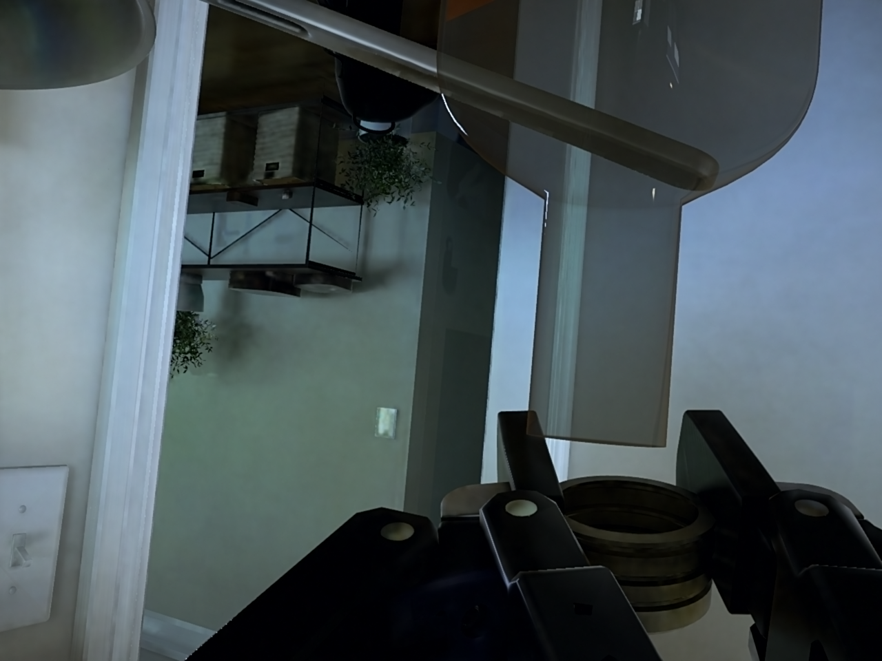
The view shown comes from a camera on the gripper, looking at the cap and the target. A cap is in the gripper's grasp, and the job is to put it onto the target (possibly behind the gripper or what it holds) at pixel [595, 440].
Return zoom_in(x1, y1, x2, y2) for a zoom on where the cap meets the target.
zoom_in(460, 241, 880, 661)
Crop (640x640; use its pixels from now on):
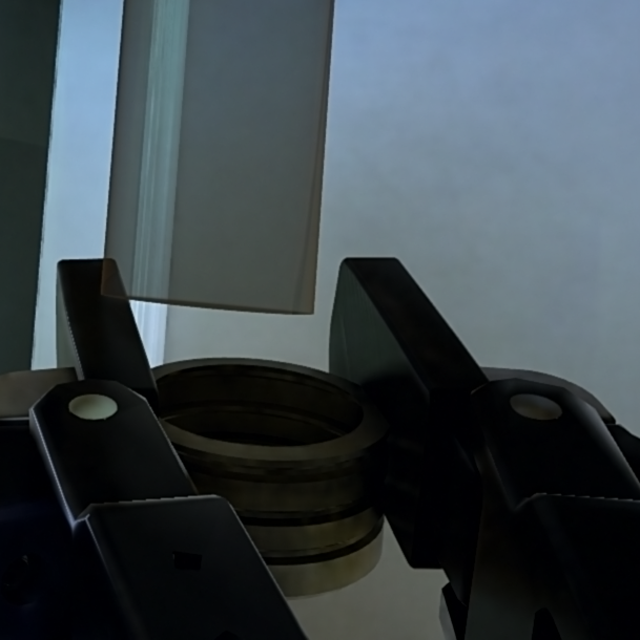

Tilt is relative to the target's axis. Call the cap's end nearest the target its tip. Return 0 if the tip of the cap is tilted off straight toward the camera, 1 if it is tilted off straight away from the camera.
0

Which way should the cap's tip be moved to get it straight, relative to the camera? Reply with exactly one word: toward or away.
away

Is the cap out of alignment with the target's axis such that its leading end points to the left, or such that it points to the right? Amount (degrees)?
left, 1.5°

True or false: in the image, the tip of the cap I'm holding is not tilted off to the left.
False

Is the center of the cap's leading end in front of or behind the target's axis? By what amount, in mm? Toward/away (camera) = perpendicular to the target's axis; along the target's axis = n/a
Can't tell exactly from this view: probably between 5.0 mm in front and 6.0 mm behind. A closer look or another angle would help.

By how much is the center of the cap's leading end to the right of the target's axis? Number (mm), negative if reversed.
+6.2

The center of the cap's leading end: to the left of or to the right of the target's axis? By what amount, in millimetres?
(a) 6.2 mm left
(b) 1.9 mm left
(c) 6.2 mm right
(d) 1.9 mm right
c

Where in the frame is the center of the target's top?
(205, 303)

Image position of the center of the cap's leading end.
(252, 402)

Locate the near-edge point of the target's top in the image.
(203, 308)

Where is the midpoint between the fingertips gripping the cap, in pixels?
(222, 328)

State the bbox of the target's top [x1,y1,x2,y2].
[100, 292, 314, 314]

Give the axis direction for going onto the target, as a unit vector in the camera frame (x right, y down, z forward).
[0.08, -0.99, 0.07]

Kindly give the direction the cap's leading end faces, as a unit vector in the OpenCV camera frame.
[0.00, -0.98, -0.19]

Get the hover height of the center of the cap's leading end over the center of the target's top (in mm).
10.9 mm

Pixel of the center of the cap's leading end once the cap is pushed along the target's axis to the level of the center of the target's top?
(259, 308)

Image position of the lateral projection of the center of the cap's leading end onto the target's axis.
(199, 395)
